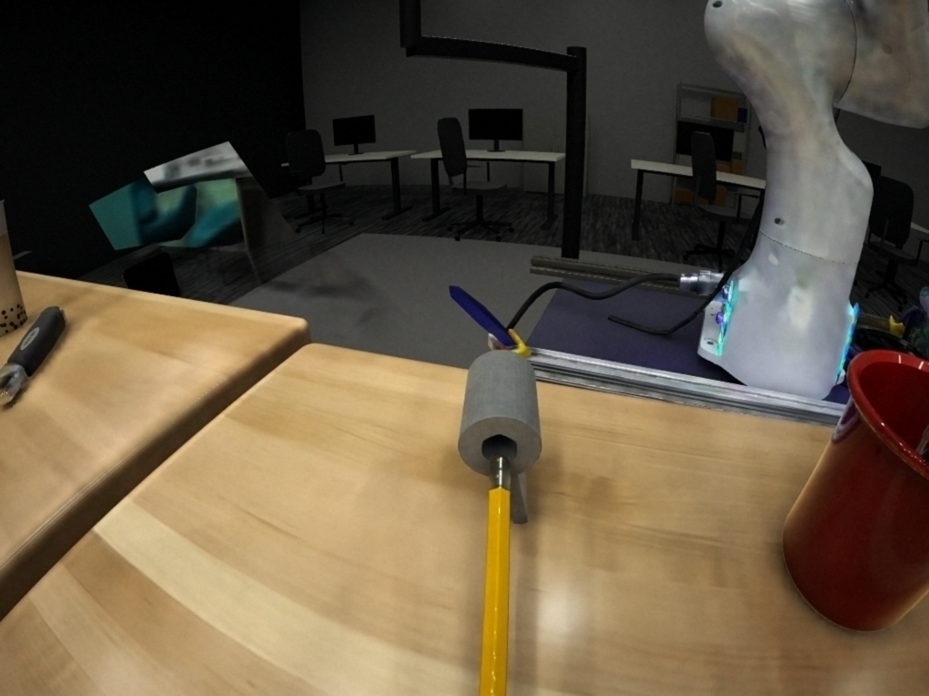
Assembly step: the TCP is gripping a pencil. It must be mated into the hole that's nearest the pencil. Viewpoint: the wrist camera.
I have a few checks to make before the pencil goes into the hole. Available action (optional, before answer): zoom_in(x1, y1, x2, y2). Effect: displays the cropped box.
zoom_in(420, 410, 560, 550)
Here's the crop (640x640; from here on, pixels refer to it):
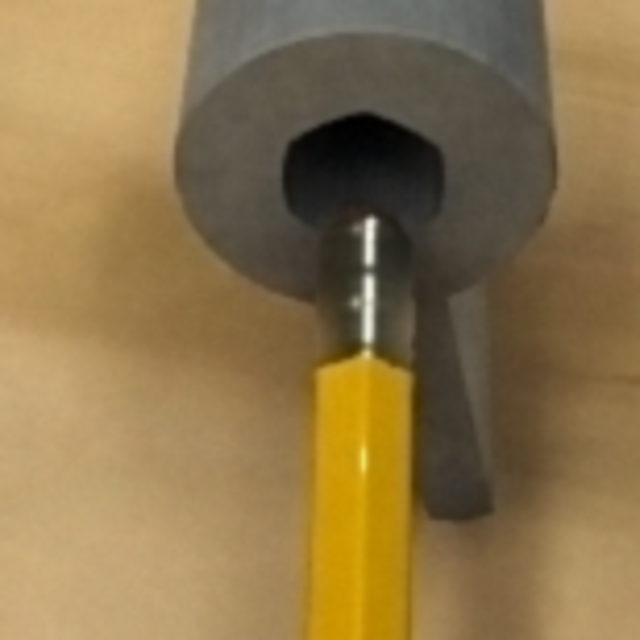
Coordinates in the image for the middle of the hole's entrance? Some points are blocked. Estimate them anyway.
(365, 179)
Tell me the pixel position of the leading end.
(365, 228)
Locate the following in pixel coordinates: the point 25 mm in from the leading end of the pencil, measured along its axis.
(360, 503)
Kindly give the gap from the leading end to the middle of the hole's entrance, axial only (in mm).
2.1 mm
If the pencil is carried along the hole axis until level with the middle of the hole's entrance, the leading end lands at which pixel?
(366, 210)
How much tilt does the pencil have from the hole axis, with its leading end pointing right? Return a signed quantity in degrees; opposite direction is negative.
-0.5
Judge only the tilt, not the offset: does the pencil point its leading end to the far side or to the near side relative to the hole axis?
Near side
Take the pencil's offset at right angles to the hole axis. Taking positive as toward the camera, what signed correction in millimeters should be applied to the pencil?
+3.3 mm
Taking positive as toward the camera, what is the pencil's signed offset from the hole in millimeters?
-3.3 mm
